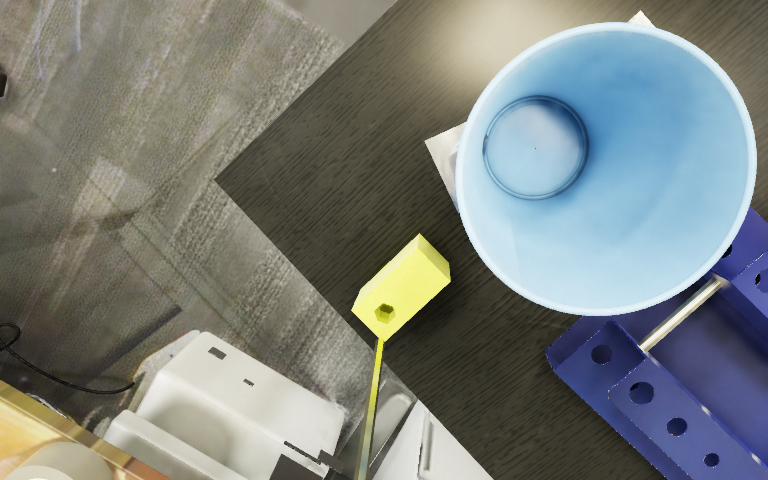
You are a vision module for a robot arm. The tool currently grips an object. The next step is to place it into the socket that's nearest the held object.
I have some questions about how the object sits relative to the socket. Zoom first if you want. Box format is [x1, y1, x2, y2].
[320, 280, 420, 380]
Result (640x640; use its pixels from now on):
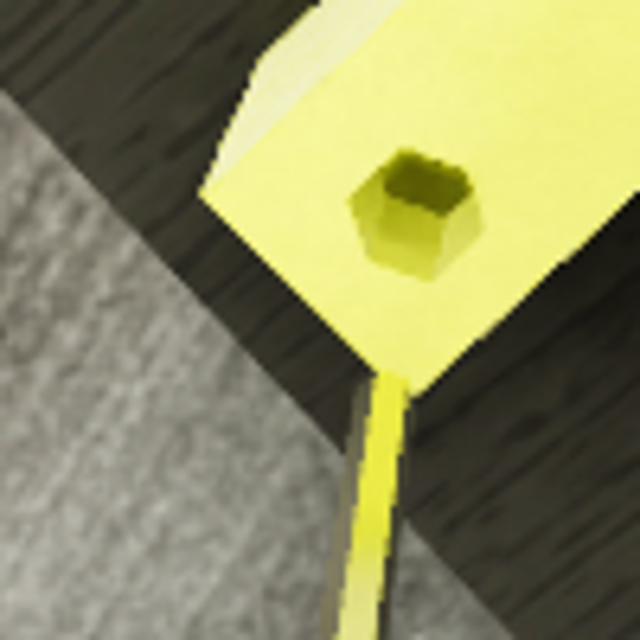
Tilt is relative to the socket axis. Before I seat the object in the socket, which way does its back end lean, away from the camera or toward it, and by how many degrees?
Away from the camera, by 8 degrees.
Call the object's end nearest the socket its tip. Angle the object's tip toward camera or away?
away
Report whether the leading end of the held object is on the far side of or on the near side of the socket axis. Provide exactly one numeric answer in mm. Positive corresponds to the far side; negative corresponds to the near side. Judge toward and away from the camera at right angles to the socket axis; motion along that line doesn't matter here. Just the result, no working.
+8.6
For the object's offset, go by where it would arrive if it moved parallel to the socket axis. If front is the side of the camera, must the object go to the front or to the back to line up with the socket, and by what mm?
To the front, 8.6 mm.
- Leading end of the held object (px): (387, 391)
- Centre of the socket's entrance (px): (416, 215)
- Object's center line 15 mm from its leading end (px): (366, 495)
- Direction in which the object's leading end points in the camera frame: [0.09, -0.33, 0.94]
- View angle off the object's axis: 29 degrees
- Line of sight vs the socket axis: 19 degrees
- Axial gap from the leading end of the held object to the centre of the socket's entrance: 15.5 mm
